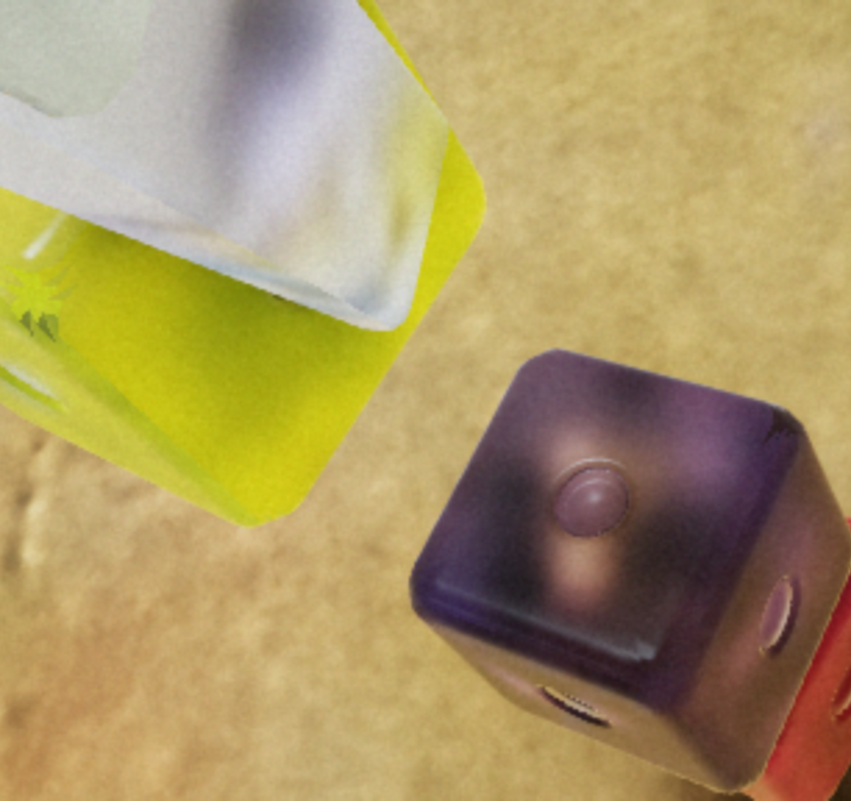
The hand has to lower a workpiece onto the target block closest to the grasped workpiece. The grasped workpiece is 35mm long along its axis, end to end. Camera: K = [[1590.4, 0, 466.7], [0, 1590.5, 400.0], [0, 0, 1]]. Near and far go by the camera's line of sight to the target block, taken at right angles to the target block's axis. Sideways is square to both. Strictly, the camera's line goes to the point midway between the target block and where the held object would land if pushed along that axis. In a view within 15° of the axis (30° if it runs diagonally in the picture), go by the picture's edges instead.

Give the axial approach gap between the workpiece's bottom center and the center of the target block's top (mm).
45.7 mm
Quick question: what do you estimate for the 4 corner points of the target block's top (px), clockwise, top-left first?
(528, 336), (797, 405), (662, 695), (392, 591)
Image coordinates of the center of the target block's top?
(590, 500)
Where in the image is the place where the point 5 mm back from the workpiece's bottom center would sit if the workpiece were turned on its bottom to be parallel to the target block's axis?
(224, 283)
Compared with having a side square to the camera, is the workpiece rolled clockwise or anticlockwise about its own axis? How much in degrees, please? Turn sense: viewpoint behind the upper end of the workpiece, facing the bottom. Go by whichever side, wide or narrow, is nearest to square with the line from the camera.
anticlockwise, 19.9°
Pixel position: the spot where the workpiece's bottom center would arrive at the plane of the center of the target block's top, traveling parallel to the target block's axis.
(456, 538)
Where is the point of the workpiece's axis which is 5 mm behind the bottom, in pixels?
(224, 283)
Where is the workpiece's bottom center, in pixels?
(252, 315)
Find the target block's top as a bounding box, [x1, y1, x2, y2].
[392, 336, 797, 695]
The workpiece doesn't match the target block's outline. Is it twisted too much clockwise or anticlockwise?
clockwise
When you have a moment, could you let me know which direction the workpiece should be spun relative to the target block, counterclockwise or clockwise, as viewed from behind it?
Counterclockwise
